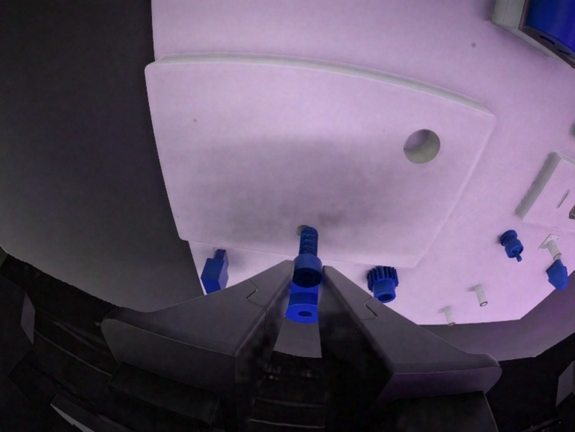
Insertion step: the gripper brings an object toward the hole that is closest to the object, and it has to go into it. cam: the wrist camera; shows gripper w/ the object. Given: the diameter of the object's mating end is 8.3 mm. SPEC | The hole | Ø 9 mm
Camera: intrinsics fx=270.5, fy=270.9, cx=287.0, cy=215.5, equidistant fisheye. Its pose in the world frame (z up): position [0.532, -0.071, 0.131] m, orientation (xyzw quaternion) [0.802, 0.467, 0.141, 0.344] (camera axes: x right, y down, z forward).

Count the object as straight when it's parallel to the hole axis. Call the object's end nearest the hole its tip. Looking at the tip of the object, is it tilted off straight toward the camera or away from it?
Away
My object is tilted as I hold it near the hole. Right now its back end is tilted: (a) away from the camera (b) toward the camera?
b
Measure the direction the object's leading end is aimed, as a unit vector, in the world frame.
[0.11, -0.07, -0.99]
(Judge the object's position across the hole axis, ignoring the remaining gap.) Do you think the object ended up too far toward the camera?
Yes
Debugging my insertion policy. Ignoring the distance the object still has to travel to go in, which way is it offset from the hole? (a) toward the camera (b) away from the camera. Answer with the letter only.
a
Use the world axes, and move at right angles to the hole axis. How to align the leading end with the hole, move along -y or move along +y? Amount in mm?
-y, 6.9 mm
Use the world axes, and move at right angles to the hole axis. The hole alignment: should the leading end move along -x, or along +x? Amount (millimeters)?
+x, 5.9 mm
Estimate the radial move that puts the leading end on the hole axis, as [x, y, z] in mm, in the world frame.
[5.9, -6.9, 0.0]
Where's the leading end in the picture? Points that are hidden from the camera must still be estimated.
(309, 233)
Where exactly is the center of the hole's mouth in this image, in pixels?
(304, 231)
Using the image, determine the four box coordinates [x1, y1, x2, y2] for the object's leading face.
[301, 226, 318, 240]
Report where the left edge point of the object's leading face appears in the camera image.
(300, 233)
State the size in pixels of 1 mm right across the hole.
1.9
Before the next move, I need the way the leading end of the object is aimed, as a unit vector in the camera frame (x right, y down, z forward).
[0.09, -0.58, 0.81]
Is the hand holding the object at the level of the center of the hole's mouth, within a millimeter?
No
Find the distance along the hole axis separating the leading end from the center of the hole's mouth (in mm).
9.5 mm
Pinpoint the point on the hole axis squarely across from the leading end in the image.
(303, 244)
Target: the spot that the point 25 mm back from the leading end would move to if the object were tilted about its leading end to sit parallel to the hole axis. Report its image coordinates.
(307, 276)
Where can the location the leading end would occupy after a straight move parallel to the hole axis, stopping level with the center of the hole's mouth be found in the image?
(310, 219)
